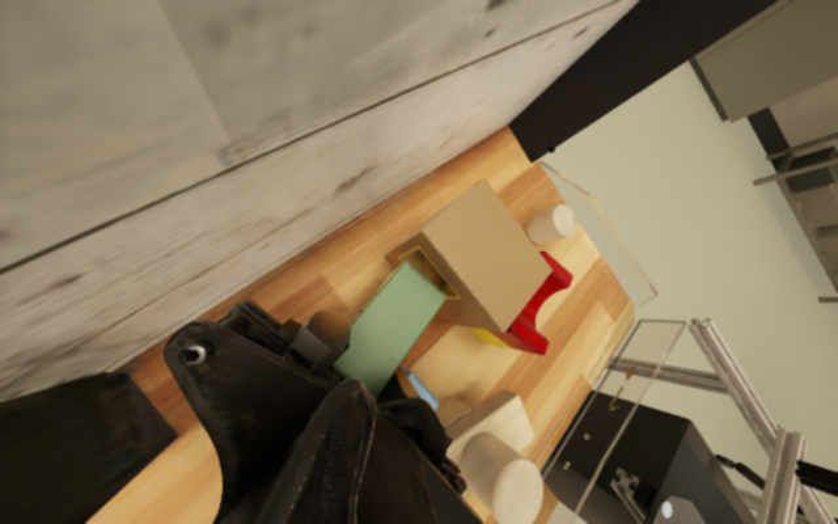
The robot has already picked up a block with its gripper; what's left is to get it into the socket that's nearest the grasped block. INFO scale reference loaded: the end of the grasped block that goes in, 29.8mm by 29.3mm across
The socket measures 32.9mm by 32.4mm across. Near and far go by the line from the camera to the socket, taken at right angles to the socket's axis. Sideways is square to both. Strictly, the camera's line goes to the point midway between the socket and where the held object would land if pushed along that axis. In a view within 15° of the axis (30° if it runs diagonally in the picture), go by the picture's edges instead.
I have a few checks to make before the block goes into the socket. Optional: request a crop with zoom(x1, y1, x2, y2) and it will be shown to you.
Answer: zoom(260, 210, 480, 430)
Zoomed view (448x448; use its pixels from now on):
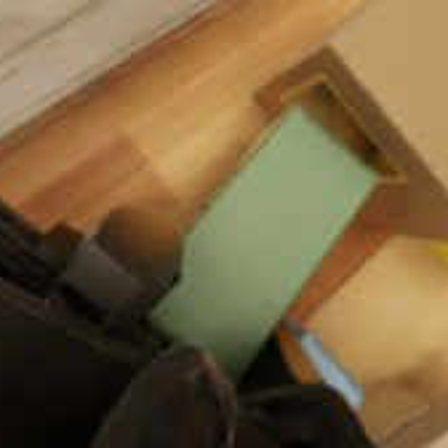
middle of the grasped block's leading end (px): (323, 147)
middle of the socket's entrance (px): (338, 135)
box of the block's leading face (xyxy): [272, 99, 384, 186]
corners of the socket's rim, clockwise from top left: (285, 100), (323, 80), (401, 176), (350, 178)
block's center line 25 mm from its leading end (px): (267, 218)
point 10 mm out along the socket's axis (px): (314, 157)
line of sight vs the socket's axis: 69 deg
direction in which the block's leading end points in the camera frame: [0.59, -0.71, 0.38]

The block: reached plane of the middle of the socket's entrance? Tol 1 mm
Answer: no
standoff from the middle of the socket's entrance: 6.8 mm
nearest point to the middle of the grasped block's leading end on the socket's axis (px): (322, 150)
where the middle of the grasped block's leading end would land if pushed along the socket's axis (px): (340, 131)

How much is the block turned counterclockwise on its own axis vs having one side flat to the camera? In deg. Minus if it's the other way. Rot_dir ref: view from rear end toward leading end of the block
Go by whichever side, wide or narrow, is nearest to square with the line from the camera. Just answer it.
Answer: -8

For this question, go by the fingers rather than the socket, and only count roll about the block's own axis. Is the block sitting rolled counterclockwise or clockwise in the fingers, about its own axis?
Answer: counterclockwise

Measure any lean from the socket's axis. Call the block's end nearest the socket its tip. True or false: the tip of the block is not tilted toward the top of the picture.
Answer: False

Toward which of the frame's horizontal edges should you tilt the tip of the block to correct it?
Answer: Toward the bottom edge

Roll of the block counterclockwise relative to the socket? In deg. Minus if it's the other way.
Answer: 6

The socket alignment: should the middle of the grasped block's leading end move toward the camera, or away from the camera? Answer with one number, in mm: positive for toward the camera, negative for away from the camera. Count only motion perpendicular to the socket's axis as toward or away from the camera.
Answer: -2.7
